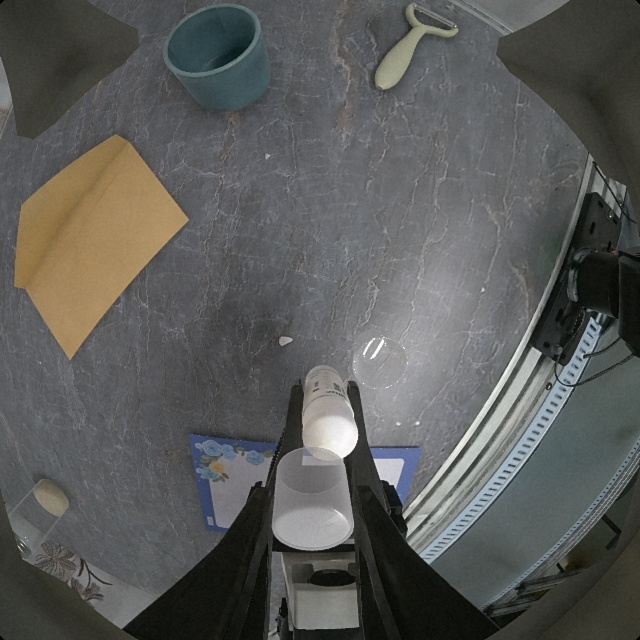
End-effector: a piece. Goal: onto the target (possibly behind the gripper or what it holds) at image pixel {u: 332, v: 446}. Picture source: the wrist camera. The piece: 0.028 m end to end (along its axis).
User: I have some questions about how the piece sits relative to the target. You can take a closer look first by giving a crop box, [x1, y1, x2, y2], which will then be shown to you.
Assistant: [240, 400, 390, 550]
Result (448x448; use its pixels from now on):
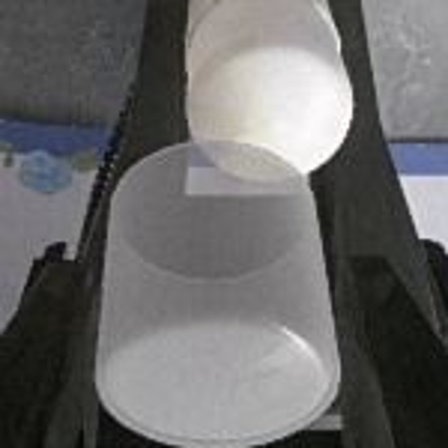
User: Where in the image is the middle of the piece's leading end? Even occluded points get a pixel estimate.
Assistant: (212, 215)
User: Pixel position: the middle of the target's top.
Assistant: (275, 139)
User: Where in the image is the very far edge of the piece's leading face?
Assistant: (218, 282)
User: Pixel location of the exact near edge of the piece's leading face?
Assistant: (206, 139)
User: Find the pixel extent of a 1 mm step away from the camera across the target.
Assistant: 5.7
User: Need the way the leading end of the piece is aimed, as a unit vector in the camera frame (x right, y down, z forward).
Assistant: [-0.04, -0.27, 0.96]
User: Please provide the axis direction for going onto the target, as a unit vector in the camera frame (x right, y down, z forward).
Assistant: [-0.03, -0.24, 0.97]
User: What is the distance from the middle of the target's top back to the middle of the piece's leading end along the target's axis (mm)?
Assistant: 13.8
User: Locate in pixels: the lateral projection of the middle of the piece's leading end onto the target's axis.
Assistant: (282, 205)
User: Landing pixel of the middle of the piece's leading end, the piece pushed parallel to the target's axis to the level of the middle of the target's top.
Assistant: (212, 150)
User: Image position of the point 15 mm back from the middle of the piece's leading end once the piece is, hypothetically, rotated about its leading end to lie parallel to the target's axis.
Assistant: (213, 301)
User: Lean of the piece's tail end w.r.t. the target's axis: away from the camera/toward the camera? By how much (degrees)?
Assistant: 1.6° away
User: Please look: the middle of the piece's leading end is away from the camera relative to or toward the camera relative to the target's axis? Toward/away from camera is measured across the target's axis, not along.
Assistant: away
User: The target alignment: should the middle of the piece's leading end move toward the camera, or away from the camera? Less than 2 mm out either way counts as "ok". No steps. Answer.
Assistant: ok
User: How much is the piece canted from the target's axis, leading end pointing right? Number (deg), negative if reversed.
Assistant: -0.7
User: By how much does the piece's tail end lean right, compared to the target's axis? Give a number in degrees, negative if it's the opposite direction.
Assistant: 0.7
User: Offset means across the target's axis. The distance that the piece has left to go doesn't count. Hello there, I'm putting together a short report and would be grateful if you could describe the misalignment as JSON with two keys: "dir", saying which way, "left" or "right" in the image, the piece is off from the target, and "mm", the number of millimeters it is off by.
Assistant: {"dir": "left", "mm": 8.6}
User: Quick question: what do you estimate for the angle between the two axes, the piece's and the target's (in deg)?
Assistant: 1.8
